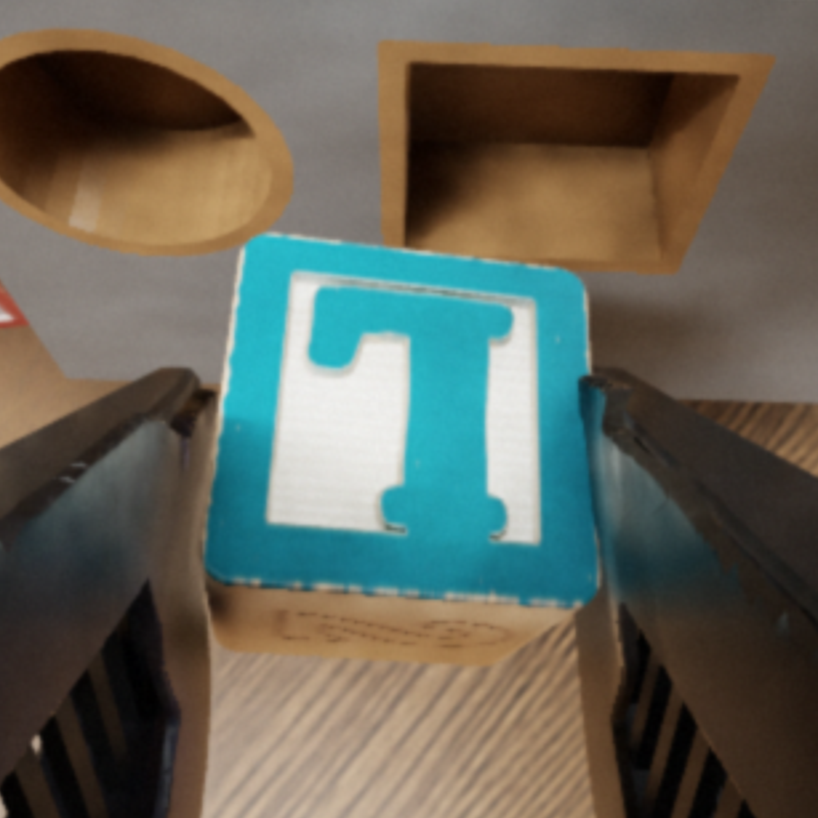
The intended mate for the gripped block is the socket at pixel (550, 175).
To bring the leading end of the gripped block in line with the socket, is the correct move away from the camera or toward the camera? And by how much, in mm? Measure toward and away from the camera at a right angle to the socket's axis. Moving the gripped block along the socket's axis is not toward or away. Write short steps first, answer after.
Leading end at (395, 328), socket at (550, 175)
Gap along the axis ≈ 19.1 mm
Pushed straight in, it lands at (402, 178)
Its miss has a component of 1.7 px away from the camera
Scale that way ≈ 5.92 px/mm
Offset = 1.7 / 5.92 = 0.3 mm
Final answer: Toward, 0.3 mm
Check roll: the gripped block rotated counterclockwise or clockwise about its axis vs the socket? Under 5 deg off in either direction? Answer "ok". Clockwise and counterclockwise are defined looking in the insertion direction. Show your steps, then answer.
Across its leading end, its midline runs from (246, 311) to (538, 343)
Matched to the socket, that would run from (248, 322) to (542, 333)
So it's rolled about 8° clockwise
Final answer: Clockwise
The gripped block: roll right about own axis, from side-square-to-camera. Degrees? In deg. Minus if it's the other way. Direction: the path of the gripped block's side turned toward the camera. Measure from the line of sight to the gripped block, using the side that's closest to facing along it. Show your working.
Across its leading end, its midline runs from (246, 311) to (538, 343)
Square to the camera, that would run from (247, 320) to (542, 335)
So it's rolled about 7° right
Final answer: 7
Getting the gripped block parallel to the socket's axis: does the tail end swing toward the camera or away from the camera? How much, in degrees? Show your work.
Leading end at (395, 328)
30 mm back along its center line: (380, 629)
If it were straight, that would be at (381, 627)
The difference has a component of 2.6 px away from the camera
At about 2.8 px/mm, that's 2.6 / 2.8 = 0.9 mm
Its tail end leans asin(0.9 / 30) = 2° that way, so its leading end points toward the camera
Final answer: Toward, 2 deg
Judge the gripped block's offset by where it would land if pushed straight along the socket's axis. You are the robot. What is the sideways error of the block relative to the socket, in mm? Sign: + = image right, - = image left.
-16.2 mm
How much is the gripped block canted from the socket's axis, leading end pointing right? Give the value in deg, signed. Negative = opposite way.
0
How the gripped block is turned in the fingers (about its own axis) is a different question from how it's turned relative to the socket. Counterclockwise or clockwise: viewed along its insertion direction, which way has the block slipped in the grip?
It has slipped clockwise in the grip.
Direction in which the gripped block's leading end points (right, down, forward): [0.03, -0.90, 0.43]
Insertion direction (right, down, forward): [0.02, -0.89, 0.46]
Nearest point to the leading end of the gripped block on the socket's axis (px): (557, 326)
